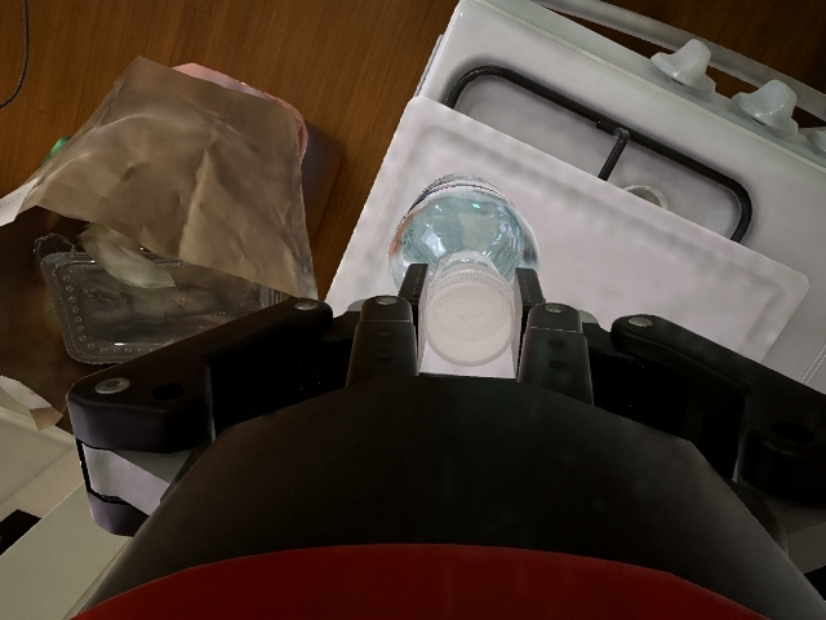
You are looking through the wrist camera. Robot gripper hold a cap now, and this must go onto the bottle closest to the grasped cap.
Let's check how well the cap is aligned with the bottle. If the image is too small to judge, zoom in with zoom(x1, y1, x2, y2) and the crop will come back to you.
zoom(400, 240, 550, 390)
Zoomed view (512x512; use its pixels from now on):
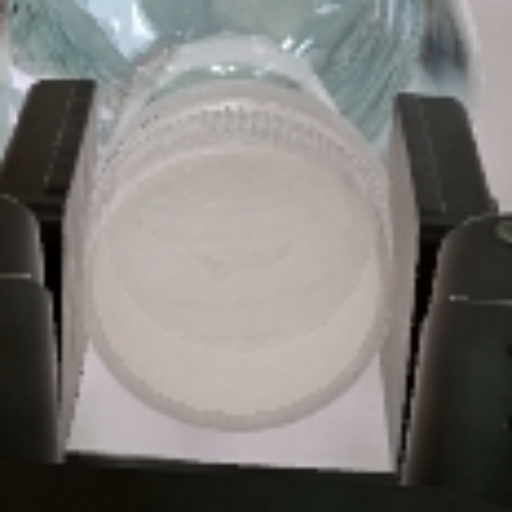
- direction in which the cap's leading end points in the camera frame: [0.11, -0.36, 0.93]
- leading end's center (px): [238, 230]
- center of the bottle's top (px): [230, 186]
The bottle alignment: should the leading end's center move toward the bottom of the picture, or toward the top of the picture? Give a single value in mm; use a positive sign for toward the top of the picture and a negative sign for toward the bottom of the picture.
0.1
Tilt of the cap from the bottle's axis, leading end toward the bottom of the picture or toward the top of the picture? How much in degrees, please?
6° up
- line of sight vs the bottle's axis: 14°
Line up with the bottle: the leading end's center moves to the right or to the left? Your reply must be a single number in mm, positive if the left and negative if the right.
0.2
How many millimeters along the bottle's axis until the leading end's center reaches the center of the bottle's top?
Hard to tell from nearly end-on: roughly 10 to 30 mm. A look from the side would settle it.
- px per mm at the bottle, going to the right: 10.3
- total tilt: 7°
